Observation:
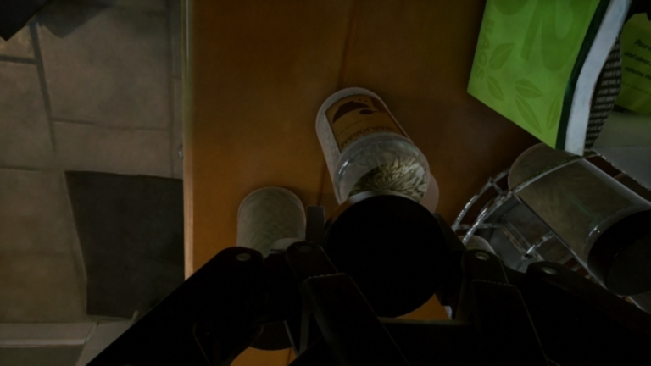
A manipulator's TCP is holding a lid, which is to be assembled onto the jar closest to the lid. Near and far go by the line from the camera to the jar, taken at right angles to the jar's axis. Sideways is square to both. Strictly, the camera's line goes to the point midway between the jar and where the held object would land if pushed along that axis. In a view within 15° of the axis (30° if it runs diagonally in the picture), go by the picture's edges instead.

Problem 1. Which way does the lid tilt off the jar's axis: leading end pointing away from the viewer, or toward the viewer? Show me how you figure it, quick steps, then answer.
Leading end at (378, 248)
10 mm back along its center line: (384, 256)
If it were straight, that would be at (385, 266)
The difference has a component of 8.2 px toward the viewer
At about 2.06 px/mm, that's 8.2 / 2.06 = 4.0 mm
Its tail end leans asin(4.0 / 10) = 24° that way, so its leading end points away from the viewer
Final answer: away
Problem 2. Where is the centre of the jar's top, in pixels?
(385, 189)
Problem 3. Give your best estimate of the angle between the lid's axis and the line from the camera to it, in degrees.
20°
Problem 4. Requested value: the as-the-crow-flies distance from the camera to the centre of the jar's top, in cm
17.9 cm
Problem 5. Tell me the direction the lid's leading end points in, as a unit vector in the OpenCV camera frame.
[-0.07, -0.13, 0.99]
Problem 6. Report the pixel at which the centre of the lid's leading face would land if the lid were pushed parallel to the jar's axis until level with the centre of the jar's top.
(360, 200)
